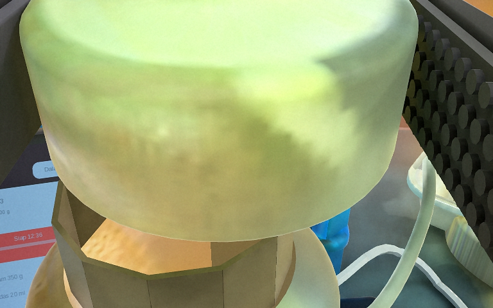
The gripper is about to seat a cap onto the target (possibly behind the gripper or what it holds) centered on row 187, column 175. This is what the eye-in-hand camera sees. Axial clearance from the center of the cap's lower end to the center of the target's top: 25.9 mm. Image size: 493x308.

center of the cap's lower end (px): (224, 125)
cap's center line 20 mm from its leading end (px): (221, 28)
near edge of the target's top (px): (176, 279)
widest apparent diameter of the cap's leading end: 343 px
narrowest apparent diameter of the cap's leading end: 192 px
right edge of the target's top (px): (293, 179)
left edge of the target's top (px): (52, 196)
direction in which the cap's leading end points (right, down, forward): [-0.01, 0.81, 0.59]
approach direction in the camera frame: [0.00, 0.81, 0.58]
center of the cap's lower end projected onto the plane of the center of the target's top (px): (226, 223)
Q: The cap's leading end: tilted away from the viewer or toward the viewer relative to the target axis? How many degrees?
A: 0°
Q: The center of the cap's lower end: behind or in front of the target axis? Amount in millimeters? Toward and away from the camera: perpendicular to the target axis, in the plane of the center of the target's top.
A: in front, 14 mm
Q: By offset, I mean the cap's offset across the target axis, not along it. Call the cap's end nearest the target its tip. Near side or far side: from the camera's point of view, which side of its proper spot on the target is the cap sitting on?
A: Near side
